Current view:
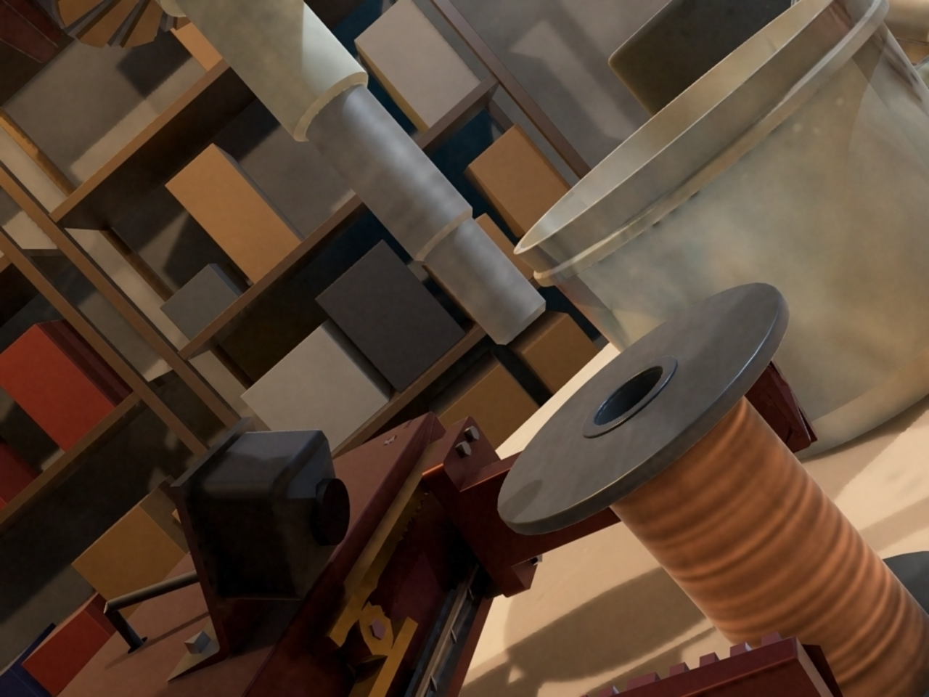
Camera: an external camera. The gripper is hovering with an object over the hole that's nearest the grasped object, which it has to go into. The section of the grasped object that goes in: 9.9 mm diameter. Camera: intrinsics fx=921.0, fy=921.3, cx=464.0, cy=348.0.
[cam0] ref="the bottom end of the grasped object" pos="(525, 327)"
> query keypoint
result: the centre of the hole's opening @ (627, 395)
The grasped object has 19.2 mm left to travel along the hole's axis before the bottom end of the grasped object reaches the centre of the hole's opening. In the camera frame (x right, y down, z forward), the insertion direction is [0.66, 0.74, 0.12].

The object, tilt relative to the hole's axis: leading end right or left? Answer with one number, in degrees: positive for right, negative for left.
0
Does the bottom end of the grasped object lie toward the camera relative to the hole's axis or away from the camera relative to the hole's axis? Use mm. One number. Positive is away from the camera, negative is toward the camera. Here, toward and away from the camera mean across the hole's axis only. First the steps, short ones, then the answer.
Leading end at (525, 327), hole at (627, 395)
Gap along the axis ≈ 19.2 mm
Pushed straight in, it lands at (605, 419)
Its miss has a component of 4.6 px toward the camera
Scale that way ≈ 1.75 px/mm
Offset = 4.6 / 1.75 = 2.6 mm
Answer: -2.6
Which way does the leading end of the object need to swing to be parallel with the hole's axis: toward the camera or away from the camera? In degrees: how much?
Away, 7°
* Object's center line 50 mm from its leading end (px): (309, 82)
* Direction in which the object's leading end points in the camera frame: [0.66, 0.75, -0.01]
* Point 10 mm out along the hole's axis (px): (586, 348)
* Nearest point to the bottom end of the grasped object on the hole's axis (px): (548, 304)
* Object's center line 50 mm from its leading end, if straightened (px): (303, 72)
